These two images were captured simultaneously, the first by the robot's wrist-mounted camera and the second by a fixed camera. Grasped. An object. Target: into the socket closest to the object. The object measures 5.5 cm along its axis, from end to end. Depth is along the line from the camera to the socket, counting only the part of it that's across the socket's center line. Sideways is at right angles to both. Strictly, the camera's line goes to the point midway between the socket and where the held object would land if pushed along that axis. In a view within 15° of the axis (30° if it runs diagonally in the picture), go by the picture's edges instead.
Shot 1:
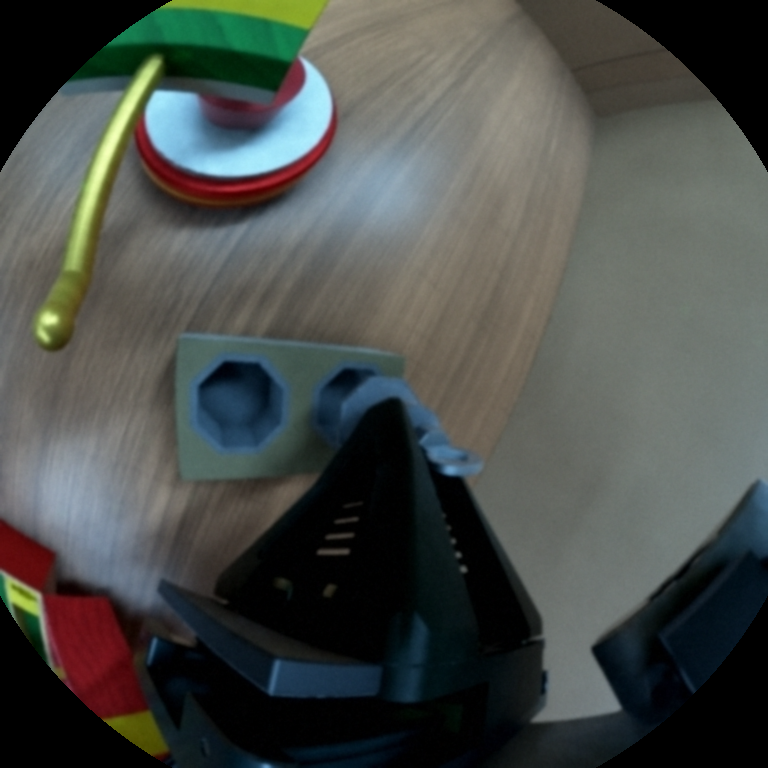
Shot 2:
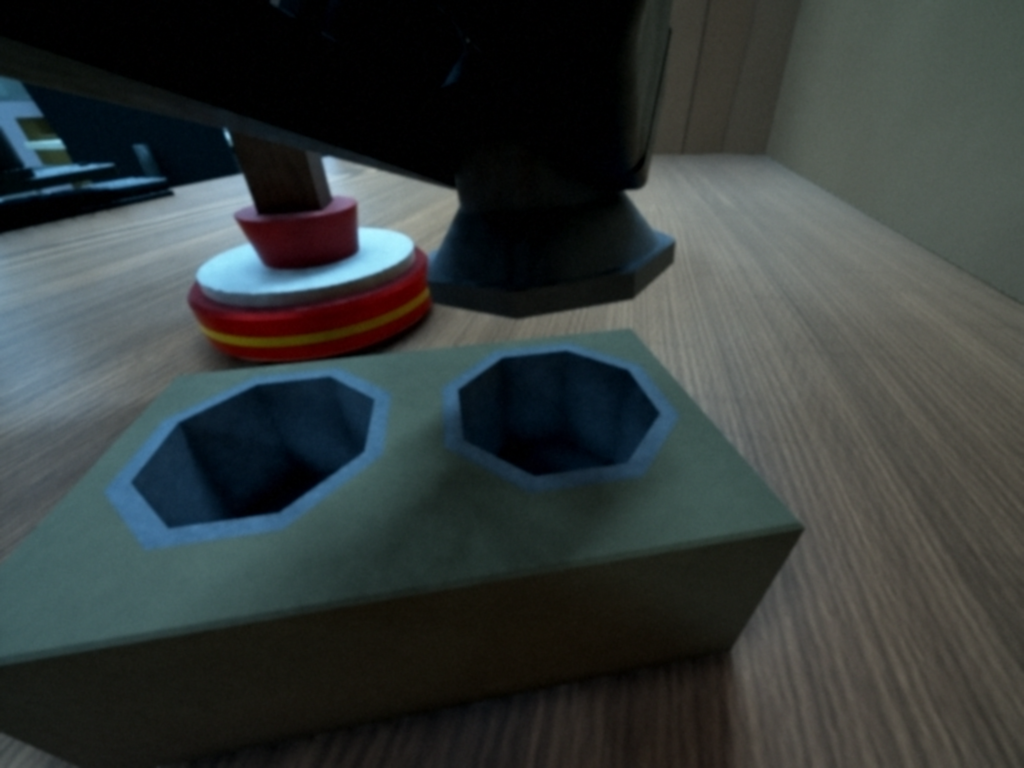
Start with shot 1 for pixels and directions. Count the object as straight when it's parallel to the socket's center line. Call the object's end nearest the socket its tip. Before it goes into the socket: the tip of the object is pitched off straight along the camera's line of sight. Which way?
Away from the lens

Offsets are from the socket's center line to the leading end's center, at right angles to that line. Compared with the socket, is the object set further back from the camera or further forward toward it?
Further forward

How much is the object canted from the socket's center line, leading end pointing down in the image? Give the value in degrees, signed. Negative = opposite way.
1.0

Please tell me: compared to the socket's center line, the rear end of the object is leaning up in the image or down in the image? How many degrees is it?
Up, 1.0°
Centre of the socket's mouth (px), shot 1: (354, 406)
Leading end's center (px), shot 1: (378, 421)
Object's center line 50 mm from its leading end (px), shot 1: (461, 464)
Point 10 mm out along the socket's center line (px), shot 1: (363, 412)
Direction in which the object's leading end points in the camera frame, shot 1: [-0.48, -0.14, 0.87]
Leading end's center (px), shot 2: (544, 270)
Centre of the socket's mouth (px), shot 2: (553, 400)
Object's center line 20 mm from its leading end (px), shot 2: (533, 128)
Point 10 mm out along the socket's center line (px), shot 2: (555, 358)
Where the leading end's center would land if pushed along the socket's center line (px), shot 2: (542, 399)
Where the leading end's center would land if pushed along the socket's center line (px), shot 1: (350, 404)
